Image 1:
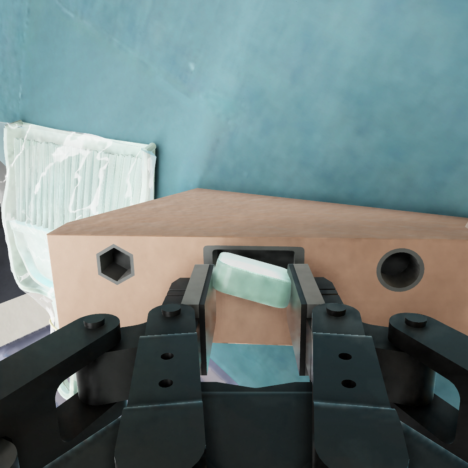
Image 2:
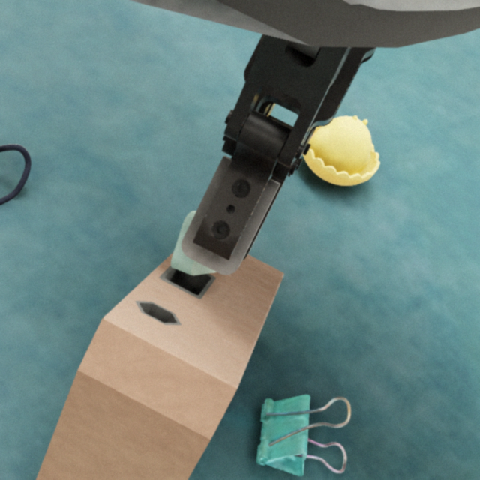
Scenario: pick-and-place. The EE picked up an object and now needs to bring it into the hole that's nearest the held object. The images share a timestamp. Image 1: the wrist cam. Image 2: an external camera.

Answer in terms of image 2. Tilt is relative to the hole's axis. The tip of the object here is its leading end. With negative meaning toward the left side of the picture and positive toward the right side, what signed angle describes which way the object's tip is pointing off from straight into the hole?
+9°
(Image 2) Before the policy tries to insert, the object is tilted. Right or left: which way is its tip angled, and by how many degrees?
Right, 9 degrees
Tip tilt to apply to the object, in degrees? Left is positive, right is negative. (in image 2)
+9°
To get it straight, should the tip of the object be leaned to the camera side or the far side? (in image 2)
Lean it 4° to the far side.
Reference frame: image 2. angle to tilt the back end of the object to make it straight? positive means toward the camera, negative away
+4°
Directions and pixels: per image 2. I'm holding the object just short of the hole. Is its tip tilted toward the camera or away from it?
Toward the camera.
